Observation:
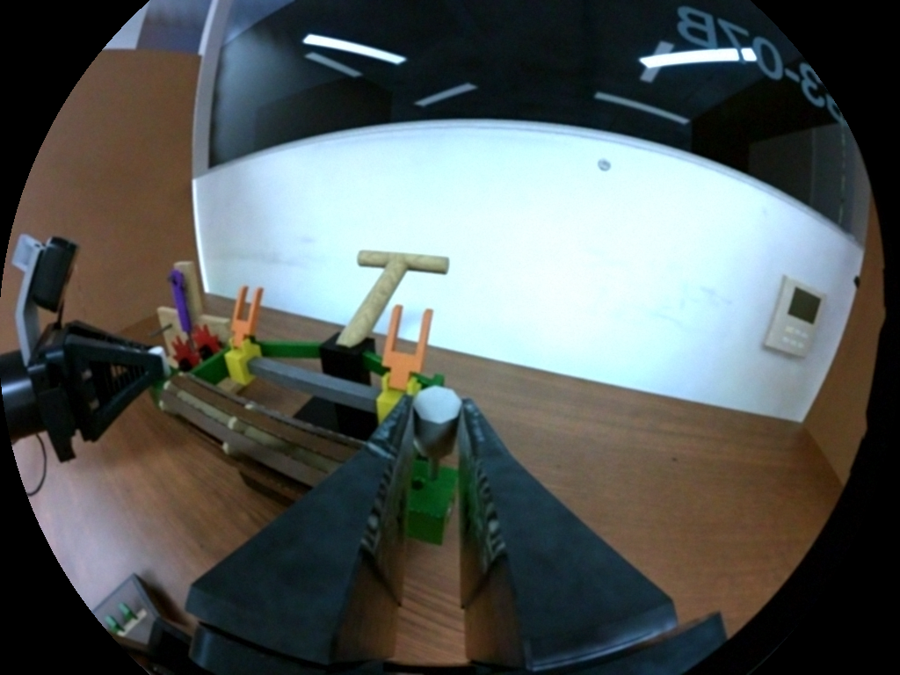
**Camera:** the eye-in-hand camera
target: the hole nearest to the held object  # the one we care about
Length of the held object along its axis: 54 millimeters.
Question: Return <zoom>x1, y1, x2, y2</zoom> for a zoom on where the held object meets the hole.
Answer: <zoom>380, 400, 480, 500</zoom>
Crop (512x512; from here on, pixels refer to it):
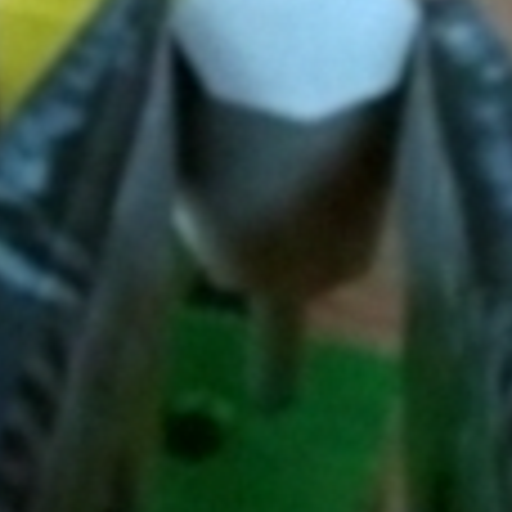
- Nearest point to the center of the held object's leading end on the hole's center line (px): x=193, y=410
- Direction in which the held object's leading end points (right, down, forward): [-0.06, 0.79, 0.62]
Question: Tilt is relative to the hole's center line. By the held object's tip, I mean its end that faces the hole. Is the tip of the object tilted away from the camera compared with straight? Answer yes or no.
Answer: yes
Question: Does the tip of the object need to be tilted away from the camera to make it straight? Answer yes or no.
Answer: no
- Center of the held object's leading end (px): x=274, y=411
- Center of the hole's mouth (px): x=193, y=428
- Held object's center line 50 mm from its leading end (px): x=293, y=59
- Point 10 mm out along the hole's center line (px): x=192, y=356
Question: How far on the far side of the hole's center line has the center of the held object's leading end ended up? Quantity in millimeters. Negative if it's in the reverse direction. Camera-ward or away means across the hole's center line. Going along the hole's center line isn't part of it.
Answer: 0.2
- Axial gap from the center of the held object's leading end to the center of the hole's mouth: 2.6 mm
